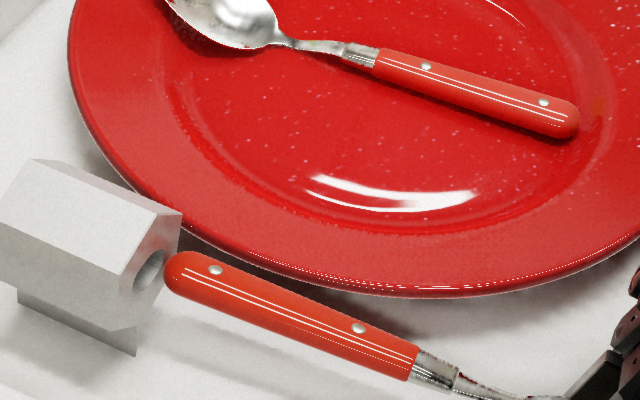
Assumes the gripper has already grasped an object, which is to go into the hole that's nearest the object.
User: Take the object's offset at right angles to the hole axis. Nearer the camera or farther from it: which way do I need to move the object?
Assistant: Nearer the camera.

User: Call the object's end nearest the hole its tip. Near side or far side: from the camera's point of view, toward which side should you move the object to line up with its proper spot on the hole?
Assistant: Near side

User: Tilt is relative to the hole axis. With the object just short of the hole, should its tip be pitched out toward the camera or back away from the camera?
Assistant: Back away from the camera

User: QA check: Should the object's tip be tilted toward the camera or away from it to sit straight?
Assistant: The tip should be tilted 6° away from the camera.

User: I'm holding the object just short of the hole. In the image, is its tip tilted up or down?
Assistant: Down

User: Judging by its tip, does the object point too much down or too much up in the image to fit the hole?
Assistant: down

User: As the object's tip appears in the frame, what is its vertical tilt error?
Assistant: Tip tilted down

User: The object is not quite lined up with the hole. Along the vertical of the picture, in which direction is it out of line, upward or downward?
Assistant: Upward

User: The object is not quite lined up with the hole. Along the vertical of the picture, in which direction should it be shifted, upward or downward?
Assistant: Downward
